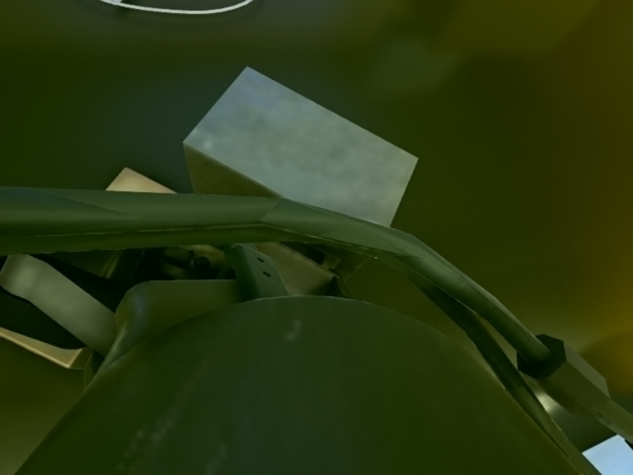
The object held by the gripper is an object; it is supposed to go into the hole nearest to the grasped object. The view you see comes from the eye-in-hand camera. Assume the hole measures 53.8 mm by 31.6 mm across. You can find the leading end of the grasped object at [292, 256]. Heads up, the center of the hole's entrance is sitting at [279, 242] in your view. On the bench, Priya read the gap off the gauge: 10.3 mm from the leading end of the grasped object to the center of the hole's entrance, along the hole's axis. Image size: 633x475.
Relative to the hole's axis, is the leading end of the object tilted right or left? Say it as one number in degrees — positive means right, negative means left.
-0.9
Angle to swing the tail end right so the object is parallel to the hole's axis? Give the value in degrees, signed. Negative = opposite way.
-0.9
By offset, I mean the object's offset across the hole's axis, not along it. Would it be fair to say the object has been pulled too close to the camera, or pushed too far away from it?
pulled
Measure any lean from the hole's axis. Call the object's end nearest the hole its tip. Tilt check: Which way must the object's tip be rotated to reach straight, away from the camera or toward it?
The tip must be rotated 2.8° away from the camera.
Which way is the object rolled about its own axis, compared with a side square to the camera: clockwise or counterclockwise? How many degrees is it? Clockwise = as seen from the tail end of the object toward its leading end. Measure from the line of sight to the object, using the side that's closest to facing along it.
Clockwise, 9.5 deg
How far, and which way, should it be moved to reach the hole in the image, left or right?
9.7 mm left
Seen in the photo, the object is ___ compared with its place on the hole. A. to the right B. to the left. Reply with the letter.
A
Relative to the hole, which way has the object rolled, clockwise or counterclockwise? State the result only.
Clockwise
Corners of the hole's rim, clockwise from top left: [237, 207], [329, 256], [316, 273], [237, 230]
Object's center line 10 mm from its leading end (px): [283, 274]
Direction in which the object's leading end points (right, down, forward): [0.42, -0.83, 0.38]
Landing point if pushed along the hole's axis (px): [301, 240]
